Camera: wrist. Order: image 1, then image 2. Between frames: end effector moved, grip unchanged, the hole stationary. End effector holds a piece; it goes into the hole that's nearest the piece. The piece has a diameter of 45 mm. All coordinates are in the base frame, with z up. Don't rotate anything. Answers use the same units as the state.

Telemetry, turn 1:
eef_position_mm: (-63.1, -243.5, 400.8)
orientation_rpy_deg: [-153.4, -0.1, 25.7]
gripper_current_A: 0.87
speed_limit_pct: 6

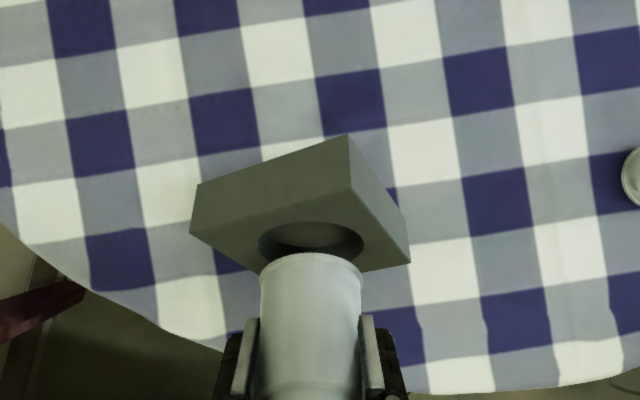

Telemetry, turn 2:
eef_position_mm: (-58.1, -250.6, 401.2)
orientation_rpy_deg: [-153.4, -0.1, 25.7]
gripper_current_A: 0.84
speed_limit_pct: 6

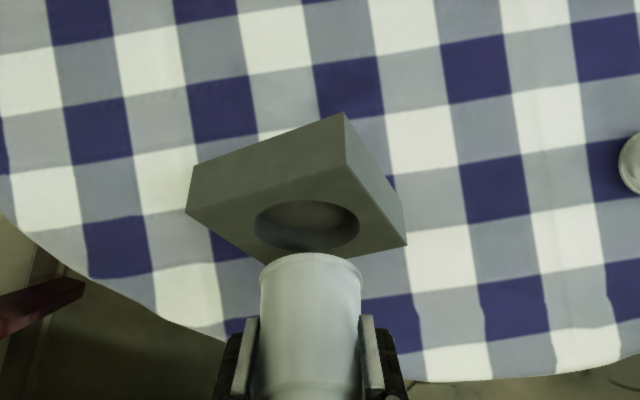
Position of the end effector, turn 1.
(-63.1, -243.5, 400.8)
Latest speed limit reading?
6%
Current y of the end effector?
-250.6
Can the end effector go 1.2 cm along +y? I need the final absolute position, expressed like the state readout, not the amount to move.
(-58.1, -238.6, 401.2)
